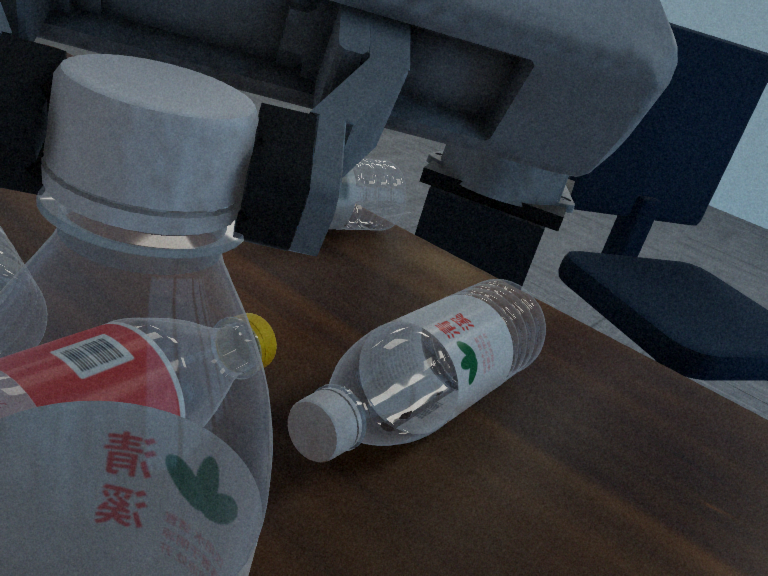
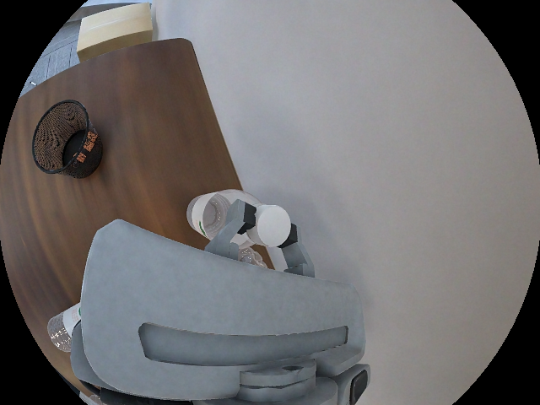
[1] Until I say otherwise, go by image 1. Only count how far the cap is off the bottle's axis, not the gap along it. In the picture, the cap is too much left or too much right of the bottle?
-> Too much left
